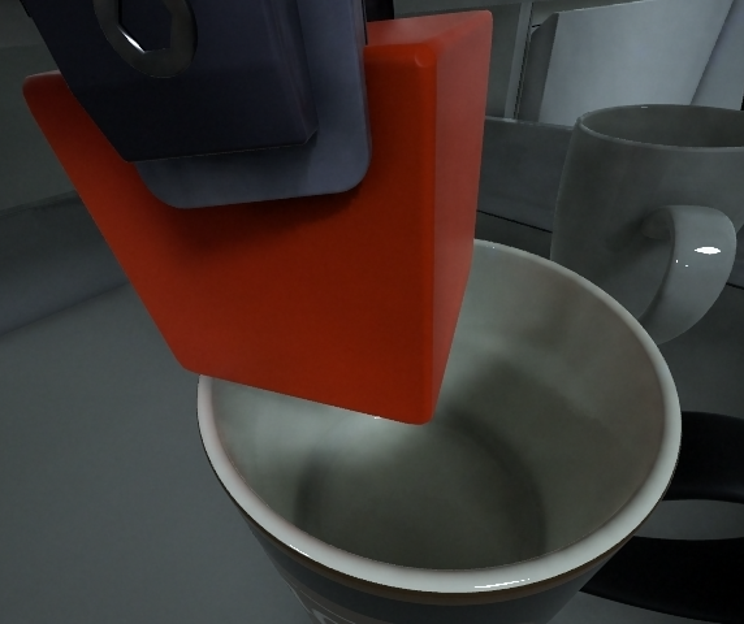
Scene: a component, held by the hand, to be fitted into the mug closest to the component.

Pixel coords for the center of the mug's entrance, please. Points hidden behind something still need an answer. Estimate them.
(420, 333)

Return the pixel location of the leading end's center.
(342, 312)

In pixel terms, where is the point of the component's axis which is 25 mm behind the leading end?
(322, 205)

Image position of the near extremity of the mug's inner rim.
(460, 570)

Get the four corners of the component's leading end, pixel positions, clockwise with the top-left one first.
(295, 248), (472, 265), (430, 432), (179, 371)

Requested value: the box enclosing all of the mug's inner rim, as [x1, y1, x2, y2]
[210, 238, 660, 567]

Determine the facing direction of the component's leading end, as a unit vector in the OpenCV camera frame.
[0.10, 0.77, 0.63]

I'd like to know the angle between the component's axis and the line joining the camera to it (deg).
52 degrees

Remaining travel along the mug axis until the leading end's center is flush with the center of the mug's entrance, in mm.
1.7 mm

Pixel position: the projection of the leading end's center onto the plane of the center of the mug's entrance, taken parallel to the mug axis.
(343, 318)

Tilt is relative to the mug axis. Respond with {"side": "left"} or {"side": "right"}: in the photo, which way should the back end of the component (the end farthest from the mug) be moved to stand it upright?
{"side": "right"}

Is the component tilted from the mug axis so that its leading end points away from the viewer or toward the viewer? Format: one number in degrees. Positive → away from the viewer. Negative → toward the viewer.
0

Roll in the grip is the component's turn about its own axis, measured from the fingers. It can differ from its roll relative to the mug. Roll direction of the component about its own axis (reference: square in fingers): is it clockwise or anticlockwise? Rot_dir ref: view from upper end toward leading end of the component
Clockwise

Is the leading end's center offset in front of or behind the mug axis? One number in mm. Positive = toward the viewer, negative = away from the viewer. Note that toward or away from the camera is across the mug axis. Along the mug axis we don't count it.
-6.3

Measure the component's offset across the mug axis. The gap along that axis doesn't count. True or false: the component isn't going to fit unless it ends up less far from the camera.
True
